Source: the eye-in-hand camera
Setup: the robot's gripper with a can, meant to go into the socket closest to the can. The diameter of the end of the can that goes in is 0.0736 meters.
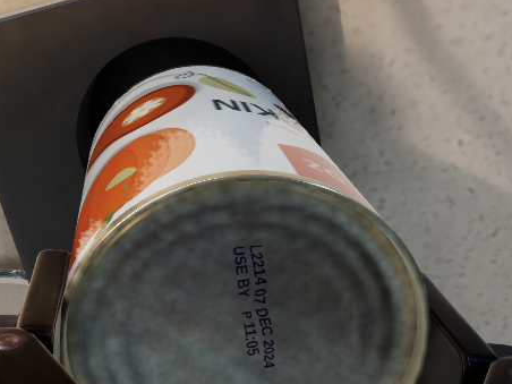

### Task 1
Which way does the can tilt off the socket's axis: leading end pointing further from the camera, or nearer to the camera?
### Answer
further
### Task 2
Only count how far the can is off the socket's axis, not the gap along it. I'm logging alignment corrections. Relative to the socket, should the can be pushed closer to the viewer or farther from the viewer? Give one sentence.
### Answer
It should be pushed closer to the viewer.
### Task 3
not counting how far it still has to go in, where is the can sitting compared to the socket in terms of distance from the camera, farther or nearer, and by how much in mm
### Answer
farther, 3.3 mm
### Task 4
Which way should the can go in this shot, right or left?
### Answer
It should go left.
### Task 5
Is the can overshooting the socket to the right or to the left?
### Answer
right
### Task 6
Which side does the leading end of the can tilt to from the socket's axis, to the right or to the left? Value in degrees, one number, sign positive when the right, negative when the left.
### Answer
-7
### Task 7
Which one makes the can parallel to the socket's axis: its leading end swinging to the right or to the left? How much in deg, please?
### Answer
7 degrees right
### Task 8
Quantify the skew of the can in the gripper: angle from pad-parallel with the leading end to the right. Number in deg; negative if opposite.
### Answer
0
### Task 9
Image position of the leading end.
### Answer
(194, 171)
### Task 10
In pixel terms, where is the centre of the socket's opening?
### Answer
(174, 139)
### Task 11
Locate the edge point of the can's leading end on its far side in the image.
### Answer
(175, 266)
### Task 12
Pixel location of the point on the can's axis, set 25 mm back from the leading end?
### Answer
(201, 197)
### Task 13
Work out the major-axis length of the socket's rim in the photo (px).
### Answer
201
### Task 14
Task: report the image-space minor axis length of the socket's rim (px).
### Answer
192
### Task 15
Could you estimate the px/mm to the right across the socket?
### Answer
2.7
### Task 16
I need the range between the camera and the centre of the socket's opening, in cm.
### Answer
26.3 cm
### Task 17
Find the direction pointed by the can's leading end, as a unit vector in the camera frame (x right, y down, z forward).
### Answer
[0.03, -0.39, 0.92]
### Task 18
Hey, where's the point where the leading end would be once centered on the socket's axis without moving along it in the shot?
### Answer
(170, 157)
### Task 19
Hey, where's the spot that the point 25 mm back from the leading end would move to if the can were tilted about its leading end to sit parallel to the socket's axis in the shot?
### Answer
(190, 199)
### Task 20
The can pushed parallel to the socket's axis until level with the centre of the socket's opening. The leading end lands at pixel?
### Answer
(197, 152)
